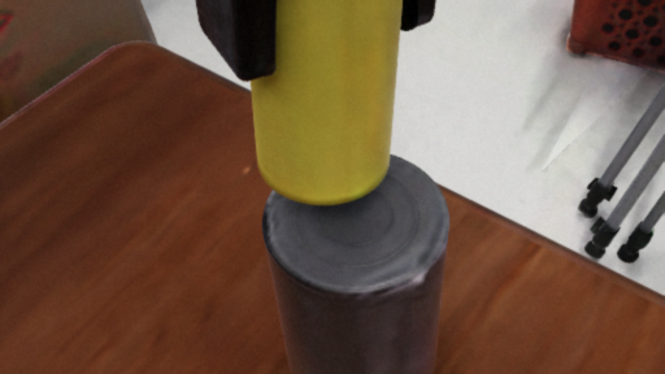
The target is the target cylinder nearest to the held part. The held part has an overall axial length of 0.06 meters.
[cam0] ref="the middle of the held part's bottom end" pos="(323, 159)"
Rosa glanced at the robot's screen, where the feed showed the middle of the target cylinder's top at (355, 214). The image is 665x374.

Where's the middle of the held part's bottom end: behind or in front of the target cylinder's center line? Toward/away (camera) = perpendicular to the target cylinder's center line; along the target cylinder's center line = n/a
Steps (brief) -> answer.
Lower end at (323, 159), target cylinder at (355, 214)
Gap along the axis ≈ 12.1 mm
Pushed straight on, it lands at (326, 195)
Its miss has a component of 21.4 px away from the viewer
Scale that way ≈ 3.26 px/mm
Offset = 21.4 / 3.26 = 6.6 mm
Answer: Behind
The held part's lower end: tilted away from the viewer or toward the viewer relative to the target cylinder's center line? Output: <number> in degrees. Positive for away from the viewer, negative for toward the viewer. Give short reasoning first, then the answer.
Lower end at (323, 159)
30 mm back along its center line: (323, 47)
If it were straight, that would be at (314, 53)
The difference has a component of 5.4 px away from the viewer
At about 3.19 px/mm, that's 5.4 / 3.19 = 1.7 mm
Its top leans asin(1.7 / 30) = 3° that way, so its lower end points toward the viewer
Answer: -3
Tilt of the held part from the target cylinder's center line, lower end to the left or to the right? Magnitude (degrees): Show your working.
Lower end at (323, 159)
30 mm back along its center line: (323, 47)
If it were straight, that would be at (314, 53)
The difference has a component of 9.3 px to the right
At about 5.11 px/mm, that's 9.3 / 5.11 = 1.8 mm
Its top leans asin(1.8 / 30) = 3° that way, so its lower end points to the left
Answer: 3° left
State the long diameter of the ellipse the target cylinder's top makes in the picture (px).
187
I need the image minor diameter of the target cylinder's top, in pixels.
144
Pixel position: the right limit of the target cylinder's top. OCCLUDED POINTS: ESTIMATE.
(449, 208)
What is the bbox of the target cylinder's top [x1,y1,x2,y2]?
[262, 148, 448, 292]
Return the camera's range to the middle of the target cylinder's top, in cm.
17.6 cm
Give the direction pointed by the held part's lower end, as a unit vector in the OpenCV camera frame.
[-0.01, 0.71, 0.70]
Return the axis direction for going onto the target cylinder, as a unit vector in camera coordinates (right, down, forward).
[0.05, 0.67, 0.74]
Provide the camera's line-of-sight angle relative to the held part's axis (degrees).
47
